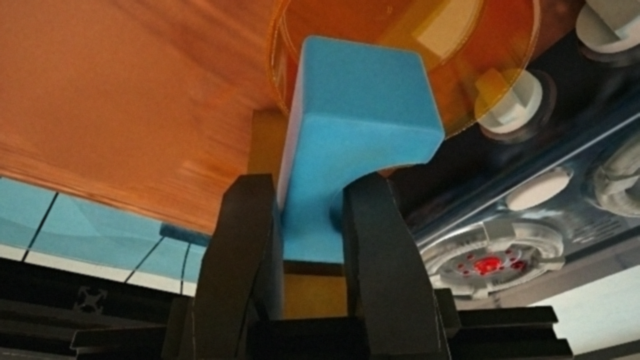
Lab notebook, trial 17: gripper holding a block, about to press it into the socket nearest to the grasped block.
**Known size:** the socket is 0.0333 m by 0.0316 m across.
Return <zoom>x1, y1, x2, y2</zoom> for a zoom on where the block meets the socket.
<zoom>120, 20, 450, 350</zoom>
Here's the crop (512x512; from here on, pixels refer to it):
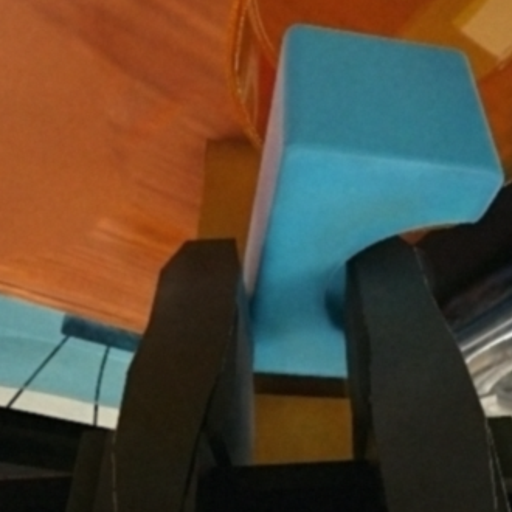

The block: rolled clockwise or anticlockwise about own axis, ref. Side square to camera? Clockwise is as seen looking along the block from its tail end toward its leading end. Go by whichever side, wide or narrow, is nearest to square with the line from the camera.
anticlockwise

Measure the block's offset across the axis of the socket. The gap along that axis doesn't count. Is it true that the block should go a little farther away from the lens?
Yes

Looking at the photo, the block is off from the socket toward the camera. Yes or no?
Yes

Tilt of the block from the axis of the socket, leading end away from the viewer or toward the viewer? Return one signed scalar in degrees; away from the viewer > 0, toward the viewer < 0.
1

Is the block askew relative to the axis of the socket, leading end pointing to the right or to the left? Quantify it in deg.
right, 1°

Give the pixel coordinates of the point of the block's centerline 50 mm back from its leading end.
(365, 161)

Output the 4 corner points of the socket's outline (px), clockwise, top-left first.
(236, 281), (358, 291), (369, 400), (231, 392)

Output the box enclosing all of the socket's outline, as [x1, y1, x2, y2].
[231, 281, 369, 400]

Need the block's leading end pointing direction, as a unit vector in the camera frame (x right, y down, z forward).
[-0.19, 0.61, 0.77]

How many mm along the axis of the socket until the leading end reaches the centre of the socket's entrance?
14.8 mm

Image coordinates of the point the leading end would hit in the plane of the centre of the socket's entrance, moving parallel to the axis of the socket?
(296, 349)

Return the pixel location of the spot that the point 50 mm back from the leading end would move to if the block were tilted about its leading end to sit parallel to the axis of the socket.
(369, 160)
